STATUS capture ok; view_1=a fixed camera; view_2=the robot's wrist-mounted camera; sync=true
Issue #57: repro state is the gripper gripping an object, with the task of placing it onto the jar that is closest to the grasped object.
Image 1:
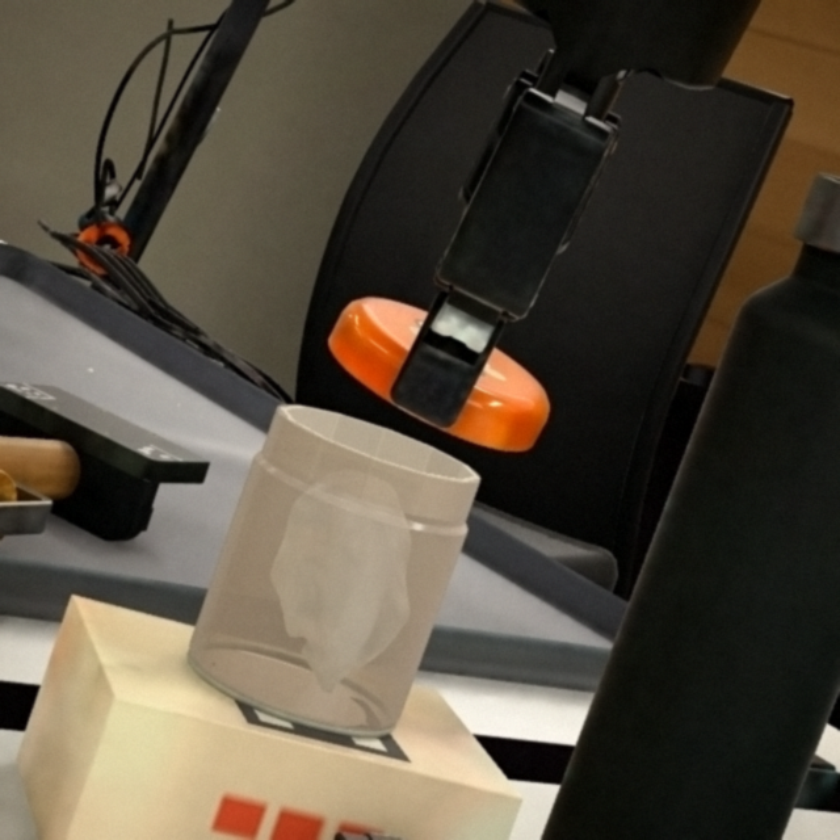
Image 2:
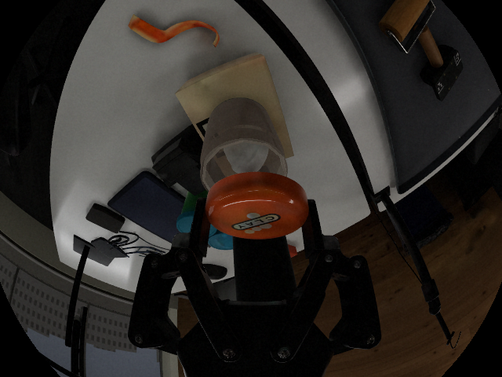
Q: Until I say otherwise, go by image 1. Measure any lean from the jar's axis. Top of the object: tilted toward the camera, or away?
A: Toward

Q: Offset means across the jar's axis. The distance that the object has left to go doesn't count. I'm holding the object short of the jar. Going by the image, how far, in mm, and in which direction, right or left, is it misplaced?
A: 9.6 mm, right

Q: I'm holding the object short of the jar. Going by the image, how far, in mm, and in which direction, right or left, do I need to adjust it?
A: 9.6 mm, left

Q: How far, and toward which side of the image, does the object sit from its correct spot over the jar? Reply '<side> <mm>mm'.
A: right 9.6mm

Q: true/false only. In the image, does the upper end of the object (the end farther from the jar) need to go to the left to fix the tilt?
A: true

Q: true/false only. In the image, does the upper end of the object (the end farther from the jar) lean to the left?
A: false

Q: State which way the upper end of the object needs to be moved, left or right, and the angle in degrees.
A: Left, 8 degrees

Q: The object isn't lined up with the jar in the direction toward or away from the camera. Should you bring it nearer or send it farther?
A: Nearer
